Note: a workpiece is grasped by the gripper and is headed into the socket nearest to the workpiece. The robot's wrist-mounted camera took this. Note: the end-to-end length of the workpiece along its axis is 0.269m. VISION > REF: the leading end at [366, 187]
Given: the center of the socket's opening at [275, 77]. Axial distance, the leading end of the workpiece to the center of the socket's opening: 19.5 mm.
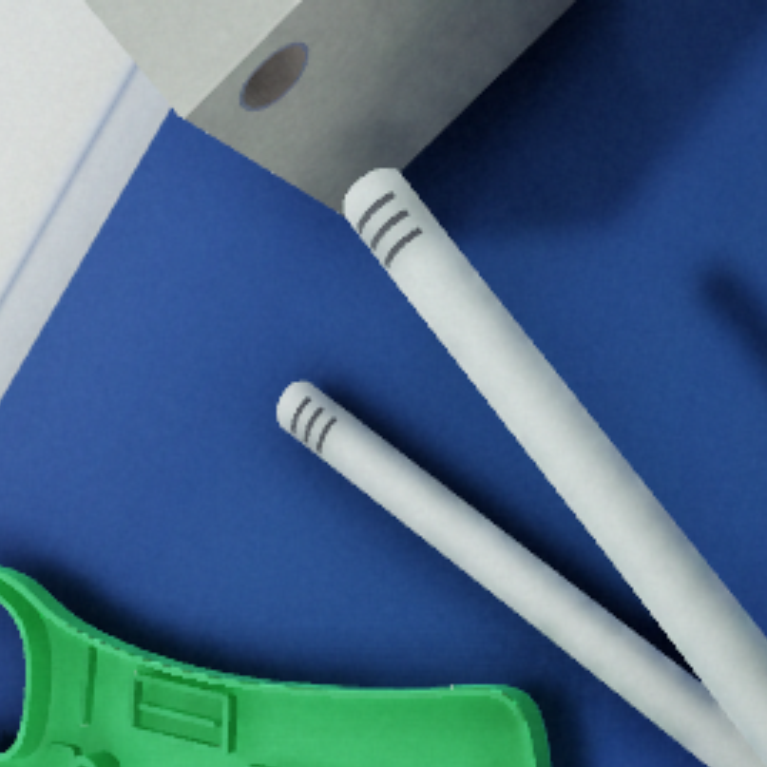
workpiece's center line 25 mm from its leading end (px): [501, 349]
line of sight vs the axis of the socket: 60 degrees
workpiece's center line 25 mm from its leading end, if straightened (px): [503, 349]
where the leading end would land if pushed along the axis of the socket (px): [263, 65]
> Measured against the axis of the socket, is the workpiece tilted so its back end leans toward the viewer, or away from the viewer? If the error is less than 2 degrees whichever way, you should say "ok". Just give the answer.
ok
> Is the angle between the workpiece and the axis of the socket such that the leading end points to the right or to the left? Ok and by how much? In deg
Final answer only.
1 degree right
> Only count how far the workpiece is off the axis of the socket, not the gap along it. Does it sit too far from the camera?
No.
